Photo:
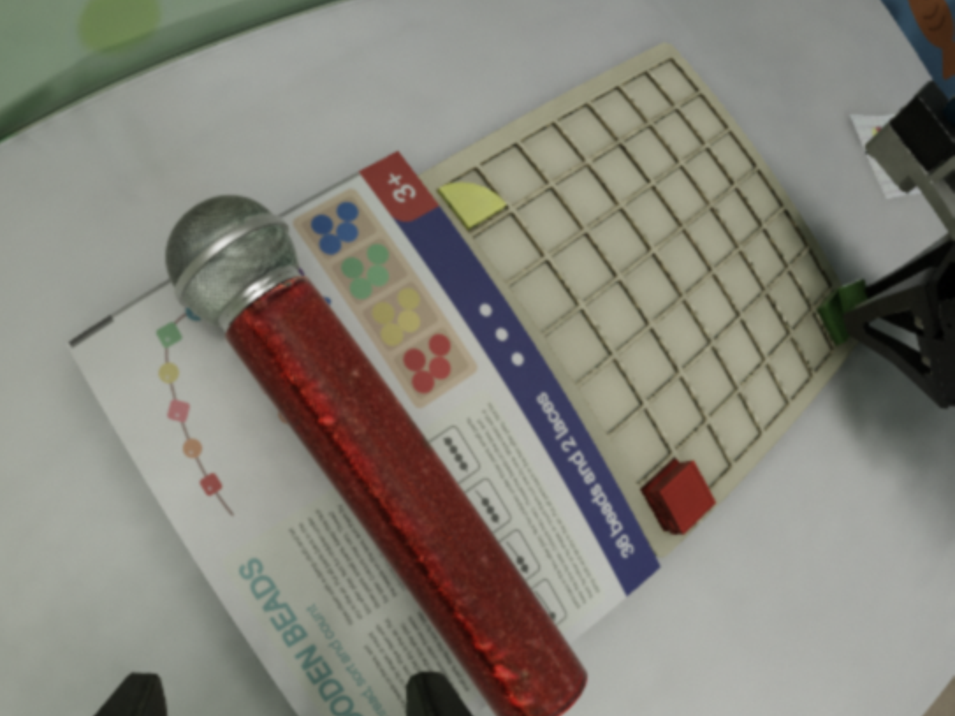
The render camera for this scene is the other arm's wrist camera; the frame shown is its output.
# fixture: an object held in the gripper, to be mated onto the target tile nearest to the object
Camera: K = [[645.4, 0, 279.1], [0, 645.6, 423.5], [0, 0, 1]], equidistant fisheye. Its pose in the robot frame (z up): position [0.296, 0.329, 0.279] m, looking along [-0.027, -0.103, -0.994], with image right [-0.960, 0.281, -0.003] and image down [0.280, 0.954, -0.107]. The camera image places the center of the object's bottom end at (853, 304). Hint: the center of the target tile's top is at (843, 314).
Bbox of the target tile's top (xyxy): [824, 286, 861, 343]
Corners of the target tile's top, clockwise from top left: (841, 286), (861, 321), (844, 343), (824, 306)
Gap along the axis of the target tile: 9.7 mm
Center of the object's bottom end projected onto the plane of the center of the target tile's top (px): (842, 309)
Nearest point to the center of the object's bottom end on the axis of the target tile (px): (854, 310)
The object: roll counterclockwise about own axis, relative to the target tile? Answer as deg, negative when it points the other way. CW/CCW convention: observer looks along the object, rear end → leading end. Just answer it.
-16.5
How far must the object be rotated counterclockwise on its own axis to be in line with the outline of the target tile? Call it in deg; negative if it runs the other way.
16.5
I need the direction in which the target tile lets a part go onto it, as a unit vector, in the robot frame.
[0.00, 0.00, -1.00]
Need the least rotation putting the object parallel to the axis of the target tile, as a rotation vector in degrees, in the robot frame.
[9, 1, 0]
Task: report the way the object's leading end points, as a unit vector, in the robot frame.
[0.02, -0.16, -0.99]
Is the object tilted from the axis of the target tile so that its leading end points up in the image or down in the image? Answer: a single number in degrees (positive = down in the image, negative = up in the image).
-9.1
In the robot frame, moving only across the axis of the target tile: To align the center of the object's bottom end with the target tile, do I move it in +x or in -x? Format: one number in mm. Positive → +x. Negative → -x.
0.2
